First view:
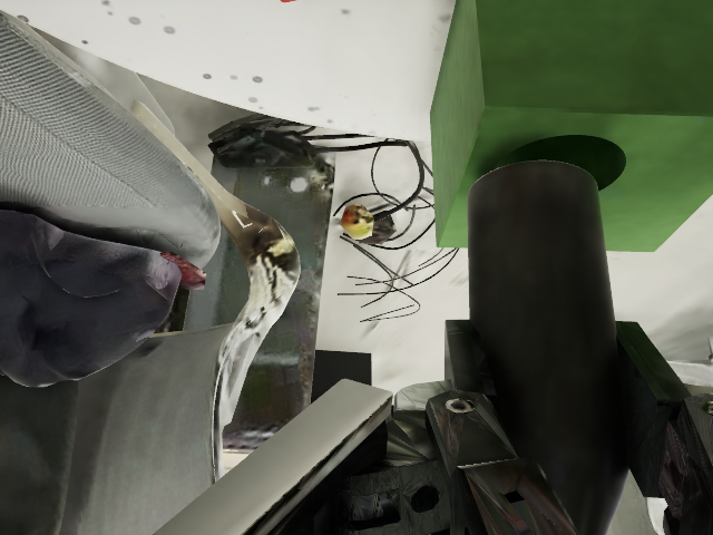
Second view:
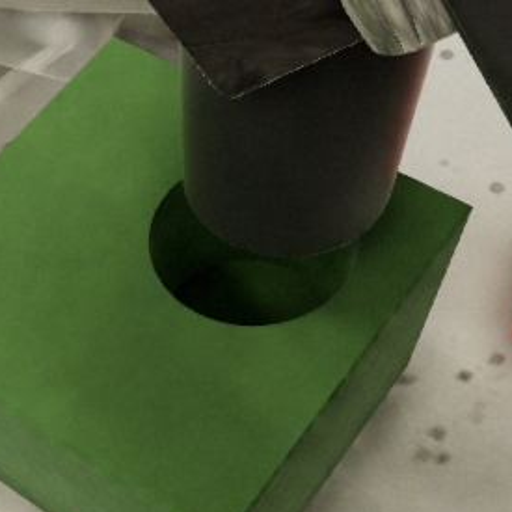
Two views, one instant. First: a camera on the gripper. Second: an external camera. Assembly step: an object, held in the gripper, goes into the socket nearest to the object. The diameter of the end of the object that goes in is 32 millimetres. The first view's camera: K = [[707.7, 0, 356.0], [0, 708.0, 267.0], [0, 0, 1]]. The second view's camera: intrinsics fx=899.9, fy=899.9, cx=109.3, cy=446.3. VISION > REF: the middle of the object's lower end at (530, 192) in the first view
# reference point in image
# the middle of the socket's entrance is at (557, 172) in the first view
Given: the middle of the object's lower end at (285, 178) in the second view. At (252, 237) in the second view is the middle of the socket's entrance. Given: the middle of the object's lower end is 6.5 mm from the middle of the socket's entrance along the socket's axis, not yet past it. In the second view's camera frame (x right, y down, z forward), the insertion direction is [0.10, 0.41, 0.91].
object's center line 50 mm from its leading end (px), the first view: (545, 390)
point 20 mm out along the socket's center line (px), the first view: (567, 243)
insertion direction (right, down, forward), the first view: [0.00, -0.91, 0.41]
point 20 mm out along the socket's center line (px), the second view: (258, 147)
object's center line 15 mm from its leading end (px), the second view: (295, 102)
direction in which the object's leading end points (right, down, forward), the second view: [0.08, 0.44, 0.90]
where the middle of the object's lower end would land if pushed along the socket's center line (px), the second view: (282, 206)
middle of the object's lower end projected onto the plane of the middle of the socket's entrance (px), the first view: (528, 170)
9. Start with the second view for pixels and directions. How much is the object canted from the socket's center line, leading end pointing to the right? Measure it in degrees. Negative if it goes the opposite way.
-1
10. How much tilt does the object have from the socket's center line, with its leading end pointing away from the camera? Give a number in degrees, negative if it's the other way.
-2
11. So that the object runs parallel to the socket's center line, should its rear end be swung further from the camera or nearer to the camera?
nearer
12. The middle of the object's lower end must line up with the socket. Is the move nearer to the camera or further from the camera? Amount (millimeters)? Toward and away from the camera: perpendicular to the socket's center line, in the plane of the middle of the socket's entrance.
nearer, 6.4 mm
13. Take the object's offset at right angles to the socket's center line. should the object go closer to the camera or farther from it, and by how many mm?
closer to the camera, 6.4 mm
